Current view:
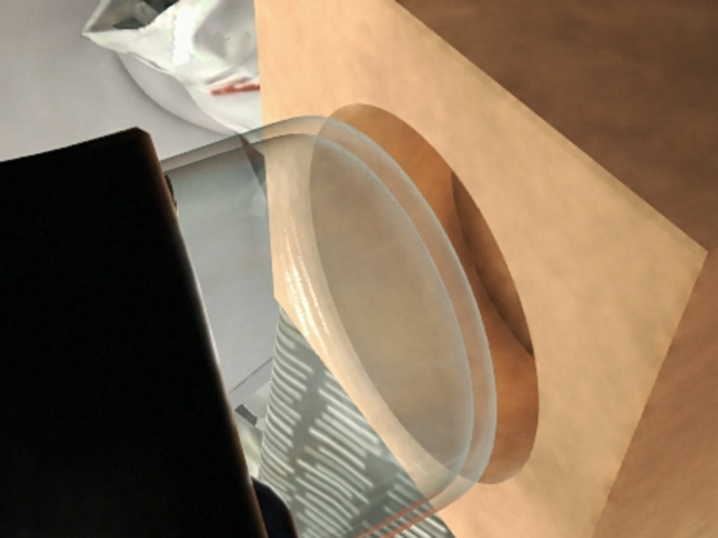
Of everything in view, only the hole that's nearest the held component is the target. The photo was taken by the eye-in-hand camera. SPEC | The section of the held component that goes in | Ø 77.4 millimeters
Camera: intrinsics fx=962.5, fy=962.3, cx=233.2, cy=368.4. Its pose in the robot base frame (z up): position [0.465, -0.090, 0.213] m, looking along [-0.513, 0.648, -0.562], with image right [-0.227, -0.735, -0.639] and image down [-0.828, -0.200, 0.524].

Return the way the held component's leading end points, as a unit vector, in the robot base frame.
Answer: [0.00, -0.43, -0.90]

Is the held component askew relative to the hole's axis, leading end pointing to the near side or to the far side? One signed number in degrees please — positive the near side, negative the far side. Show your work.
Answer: Leading end at (386, 303)
30 mm back along its center line: (242, 365)
If it were straight, that would be at (242, 366)
The difference has a component of 0.1 px to the far side
At about 1.34 px/mm, that's 0.1 / 1.34 = 0.1 mm
Its tail end leans asin(0.1 / 30) = 0° that way
Answer: 0

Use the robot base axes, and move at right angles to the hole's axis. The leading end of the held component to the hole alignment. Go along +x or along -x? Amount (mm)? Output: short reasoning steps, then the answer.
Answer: Move toward the bottom of the picture ≈ 1.1 mm, along [-0.85, -0.48, 0.23]
Move to the far side ≈ 10.7 mm, along [-0.53, 0.77, -0.36]
x: 1.1 × -0.85 + 10.7 × -0.53 = -6.6 mm
Answer: -x, 6.6 mm

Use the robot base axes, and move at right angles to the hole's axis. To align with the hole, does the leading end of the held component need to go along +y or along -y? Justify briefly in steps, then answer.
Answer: Move toward the bottom of the picture ≈ 1.1 mm, along [-0.85, -0.48, 0.23]
Move to the far side ≈ 10.7 mm, along [-0.53, 0.77, -0.36]
y: 1.1 × -0.48 + 10.7 × 0.77 = 7.7 mm
Answer: +y

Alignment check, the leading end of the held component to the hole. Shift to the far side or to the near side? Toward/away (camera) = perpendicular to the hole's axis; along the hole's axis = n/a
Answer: far side

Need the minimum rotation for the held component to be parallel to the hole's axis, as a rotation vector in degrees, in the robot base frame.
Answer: [0, 0, 0]

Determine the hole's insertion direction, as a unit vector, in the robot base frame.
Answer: [0.00, -0.43, -0.90]

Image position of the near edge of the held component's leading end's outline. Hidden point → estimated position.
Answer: (471, 266)

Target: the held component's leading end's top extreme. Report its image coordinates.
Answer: (311, 131)

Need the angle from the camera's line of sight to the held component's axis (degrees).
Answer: 67 degrees

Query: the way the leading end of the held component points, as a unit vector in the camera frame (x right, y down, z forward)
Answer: [0.89, -0.38, 0.23]

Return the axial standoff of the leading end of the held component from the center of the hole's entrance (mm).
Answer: 9.0 mm

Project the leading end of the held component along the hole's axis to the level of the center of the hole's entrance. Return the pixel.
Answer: (427, 286)

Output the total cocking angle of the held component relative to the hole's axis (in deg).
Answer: 0 degrees
